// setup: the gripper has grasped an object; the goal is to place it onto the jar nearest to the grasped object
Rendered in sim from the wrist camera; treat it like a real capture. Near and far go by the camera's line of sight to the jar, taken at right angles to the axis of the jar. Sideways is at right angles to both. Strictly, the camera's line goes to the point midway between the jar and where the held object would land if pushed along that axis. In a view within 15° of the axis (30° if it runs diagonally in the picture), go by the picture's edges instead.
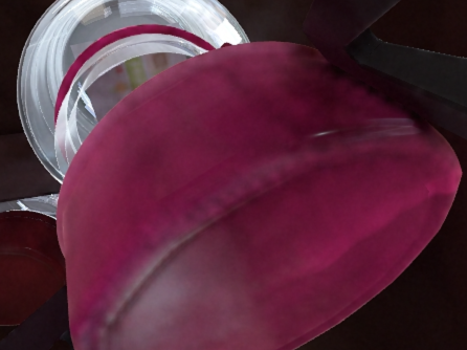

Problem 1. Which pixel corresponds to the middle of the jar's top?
[166, 151]
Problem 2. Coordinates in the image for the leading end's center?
[230, 204]
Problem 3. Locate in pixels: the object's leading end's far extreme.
[256, 270]
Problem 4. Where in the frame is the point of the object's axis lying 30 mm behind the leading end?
[274, 277]
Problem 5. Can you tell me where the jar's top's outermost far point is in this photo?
[204, 223]
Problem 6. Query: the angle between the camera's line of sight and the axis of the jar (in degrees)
24 degrees
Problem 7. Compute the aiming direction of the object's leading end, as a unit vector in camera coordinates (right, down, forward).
[-0.36, -0.62, 0.70]
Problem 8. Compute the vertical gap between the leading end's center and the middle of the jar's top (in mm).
52 mm
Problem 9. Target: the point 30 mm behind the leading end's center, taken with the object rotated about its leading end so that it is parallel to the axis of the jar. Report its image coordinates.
[267, 263]
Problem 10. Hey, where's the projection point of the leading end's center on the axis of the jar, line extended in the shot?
[188, 210]
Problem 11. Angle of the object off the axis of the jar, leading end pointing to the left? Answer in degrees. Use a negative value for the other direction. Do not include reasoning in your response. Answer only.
+1
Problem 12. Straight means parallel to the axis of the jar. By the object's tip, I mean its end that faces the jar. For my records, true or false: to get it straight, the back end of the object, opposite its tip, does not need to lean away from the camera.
True
